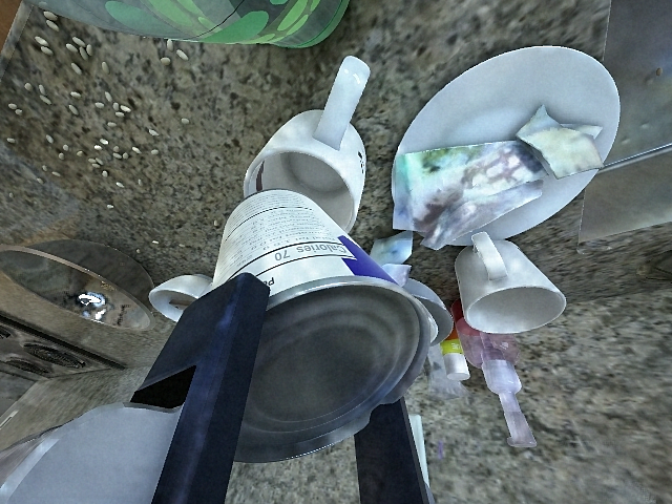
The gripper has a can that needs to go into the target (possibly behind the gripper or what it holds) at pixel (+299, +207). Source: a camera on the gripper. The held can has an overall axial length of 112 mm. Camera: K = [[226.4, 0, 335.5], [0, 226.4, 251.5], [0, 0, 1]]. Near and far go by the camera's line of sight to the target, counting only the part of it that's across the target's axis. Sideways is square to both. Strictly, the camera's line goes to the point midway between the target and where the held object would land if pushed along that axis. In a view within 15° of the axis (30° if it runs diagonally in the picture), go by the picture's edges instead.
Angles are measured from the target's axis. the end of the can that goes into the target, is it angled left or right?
left
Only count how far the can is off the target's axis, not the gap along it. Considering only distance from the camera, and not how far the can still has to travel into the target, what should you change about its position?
Move it closer to the camera
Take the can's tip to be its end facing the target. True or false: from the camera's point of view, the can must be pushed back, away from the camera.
False
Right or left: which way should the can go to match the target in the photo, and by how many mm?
Right, 2 mm
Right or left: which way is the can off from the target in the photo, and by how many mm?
Left, 2 mm
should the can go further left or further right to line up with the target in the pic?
further right
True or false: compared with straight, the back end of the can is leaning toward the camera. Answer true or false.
true
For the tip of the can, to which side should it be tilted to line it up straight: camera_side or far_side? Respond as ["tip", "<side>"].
["tip", "camera_side"]
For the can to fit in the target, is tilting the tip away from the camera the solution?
No
